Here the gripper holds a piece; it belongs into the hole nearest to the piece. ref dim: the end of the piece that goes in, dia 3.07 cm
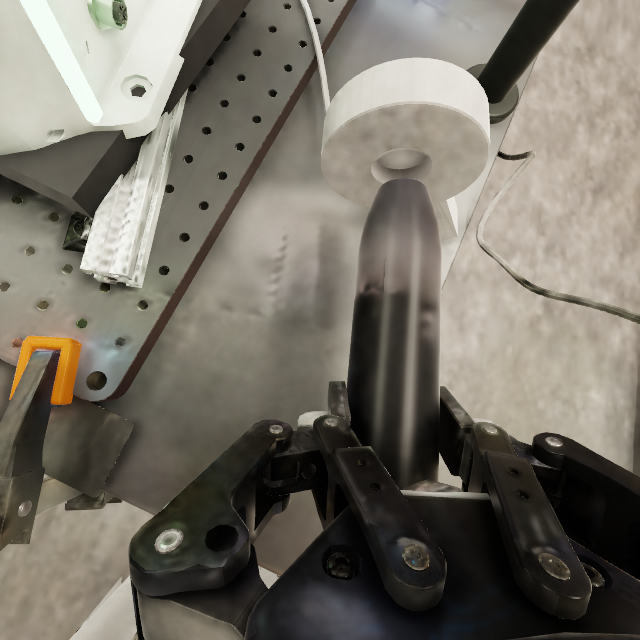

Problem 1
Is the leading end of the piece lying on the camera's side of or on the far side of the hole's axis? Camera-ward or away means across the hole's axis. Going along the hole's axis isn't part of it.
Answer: Camera's side

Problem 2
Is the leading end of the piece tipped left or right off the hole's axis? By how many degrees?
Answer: Right, 1°

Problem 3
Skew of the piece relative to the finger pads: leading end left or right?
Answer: Right

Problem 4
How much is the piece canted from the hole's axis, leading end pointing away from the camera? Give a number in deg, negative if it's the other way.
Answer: 2

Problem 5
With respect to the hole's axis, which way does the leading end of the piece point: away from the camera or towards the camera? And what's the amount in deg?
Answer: Away, 2°

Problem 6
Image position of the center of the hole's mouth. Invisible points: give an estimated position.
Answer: x=401, y=168

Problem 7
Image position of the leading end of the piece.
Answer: x=401, y=191

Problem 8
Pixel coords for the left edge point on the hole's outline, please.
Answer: x=371, y=170

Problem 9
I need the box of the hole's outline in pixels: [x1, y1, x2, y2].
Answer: [371, 147, 432, 186]

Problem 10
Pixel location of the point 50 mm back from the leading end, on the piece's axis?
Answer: x=397, y=284

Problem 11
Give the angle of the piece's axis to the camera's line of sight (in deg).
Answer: 55°

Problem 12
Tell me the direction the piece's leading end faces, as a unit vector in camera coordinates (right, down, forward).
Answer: [0.10, -0.96, 0.25]

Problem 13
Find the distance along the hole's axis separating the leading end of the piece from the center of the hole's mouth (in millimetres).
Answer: 16.9 mm

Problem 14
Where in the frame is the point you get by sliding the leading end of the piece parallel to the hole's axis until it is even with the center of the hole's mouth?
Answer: x=402, y=162
